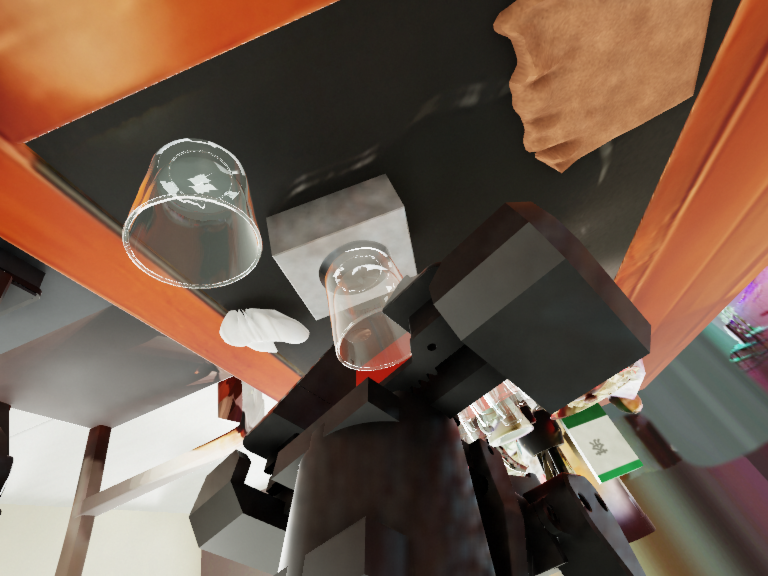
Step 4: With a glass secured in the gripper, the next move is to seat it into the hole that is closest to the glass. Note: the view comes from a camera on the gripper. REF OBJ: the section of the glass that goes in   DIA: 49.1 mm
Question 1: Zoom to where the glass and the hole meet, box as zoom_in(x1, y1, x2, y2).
zoom_in(250, 230, 420, 400)
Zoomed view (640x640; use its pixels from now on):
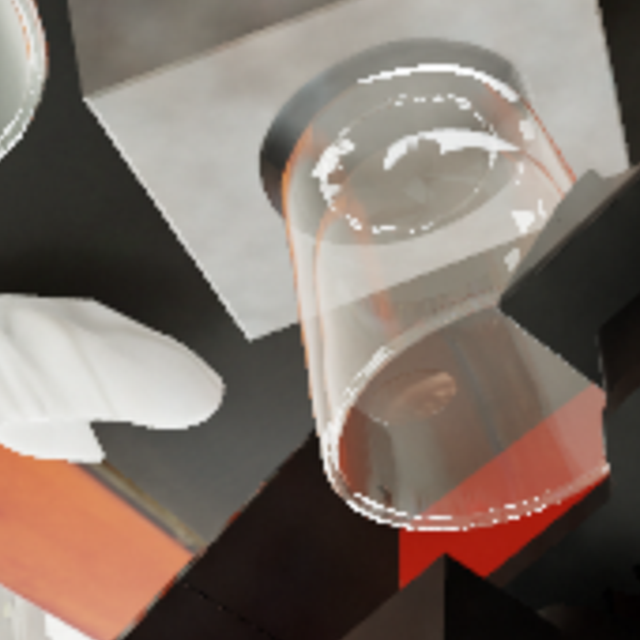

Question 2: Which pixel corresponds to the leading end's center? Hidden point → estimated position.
(408, 163)

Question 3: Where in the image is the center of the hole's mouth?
(400, 149)

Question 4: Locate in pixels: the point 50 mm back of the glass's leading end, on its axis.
(493, 377)

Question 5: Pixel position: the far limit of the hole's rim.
(431, 233)

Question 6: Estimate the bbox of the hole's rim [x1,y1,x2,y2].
[259, 38, 537, 245]

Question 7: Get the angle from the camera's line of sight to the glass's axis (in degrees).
44°

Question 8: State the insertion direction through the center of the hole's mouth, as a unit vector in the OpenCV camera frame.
[-0.30, -0.73, 0.61]

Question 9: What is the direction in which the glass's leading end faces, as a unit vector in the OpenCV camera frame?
[-0.31, -0.67, 0.67]

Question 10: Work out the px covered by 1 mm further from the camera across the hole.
3.8

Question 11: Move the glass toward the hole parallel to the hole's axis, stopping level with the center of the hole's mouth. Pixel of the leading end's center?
(402, 147)

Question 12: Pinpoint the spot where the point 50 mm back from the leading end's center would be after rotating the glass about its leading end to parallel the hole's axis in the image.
(492, 393)

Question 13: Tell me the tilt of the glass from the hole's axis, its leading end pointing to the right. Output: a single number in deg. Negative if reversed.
-1

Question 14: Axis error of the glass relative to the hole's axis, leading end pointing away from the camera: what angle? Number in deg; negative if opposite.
+5

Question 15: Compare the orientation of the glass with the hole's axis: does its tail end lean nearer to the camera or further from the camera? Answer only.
Nearer
